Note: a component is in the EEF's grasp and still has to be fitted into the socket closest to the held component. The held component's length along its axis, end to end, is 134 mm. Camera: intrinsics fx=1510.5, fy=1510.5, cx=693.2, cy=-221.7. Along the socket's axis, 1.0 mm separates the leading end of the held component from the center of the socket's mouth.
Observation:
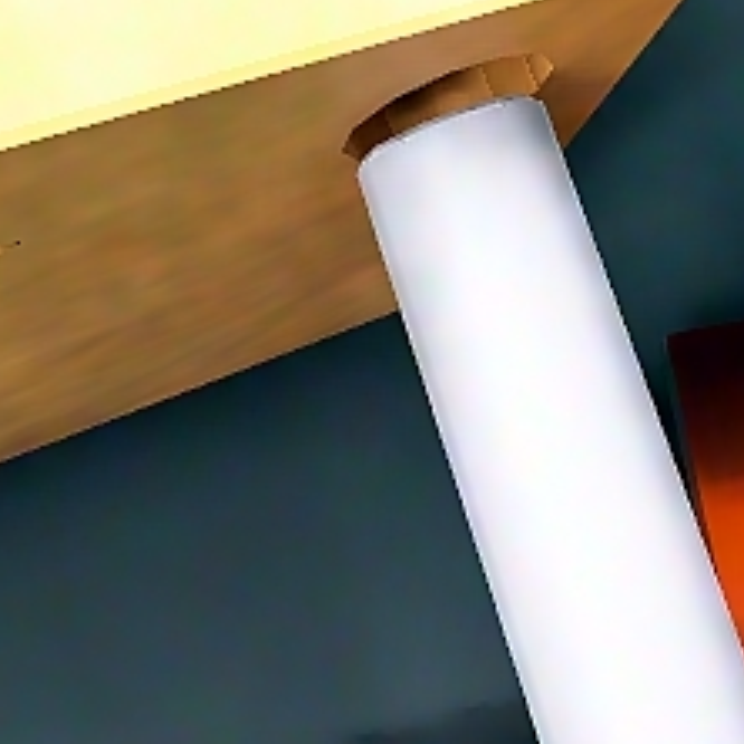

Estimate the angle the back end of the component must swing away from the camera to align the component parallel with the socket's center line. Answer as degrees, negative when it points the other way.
-8
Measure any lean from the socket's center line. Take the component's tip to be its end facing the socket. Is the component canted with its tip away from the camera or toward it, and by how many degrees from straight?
Tip toward the camera, 8°
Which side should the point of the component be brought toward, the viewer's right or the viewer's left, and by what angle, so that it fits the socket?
The viewer's left, 2°
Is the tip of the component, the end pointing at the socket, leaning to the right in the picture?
Yes
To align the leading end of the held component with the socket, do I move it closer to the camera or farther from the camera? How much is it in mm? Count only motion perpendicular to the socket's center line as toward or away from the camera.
farther, 0.5 mm
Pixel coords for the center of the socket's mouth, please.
(450, 108)
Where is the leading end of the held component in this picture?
(448, 126)
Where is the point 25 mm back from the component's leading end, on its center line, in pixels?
(623, 636)
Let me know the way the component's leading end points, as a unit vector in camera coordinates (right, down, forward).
[-0.37, -0.88, 0.29]
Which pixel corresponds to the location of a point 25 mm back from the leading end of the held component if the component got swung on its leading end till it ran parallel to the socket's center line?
(646, 634)
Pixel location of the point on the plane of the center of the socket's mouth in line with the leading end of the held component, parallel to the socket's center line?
(441, 109)
